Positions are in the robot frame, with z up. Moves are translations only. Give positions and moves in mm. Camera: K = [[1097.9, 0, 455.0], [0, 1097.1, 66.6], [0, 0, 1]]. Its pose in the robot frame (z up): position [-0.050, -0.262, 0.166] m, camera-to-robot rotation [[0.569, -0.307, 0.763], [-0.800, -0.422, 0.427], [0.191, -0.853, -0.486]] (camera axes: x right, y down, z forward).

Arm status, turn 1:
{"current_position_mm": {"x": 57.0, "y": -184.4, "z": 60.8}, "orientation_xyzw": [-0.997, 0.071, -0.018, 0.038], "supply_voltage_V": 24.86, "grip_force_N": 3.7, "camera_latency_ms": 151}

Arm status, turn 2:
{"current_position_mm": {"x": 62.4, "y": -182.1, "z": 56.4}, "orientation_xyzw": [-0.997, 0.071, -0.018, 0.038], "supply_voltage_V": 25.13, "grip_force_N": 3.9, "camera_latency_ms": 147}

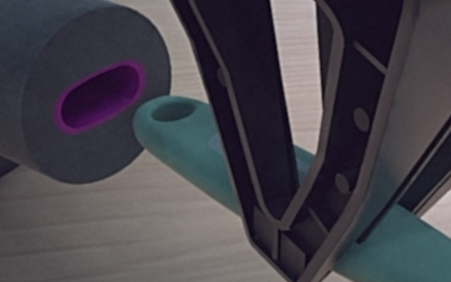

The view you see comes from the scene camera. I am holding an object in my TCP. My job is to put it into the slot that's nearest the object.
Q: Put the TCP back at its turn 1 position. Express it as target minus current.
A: {"x": -5.4, "y": -2.3, "z": 4.4}

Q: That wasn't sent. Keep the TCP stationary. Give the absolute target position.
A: {"x": 62.4, "y": -182.1, "z": 56.4}
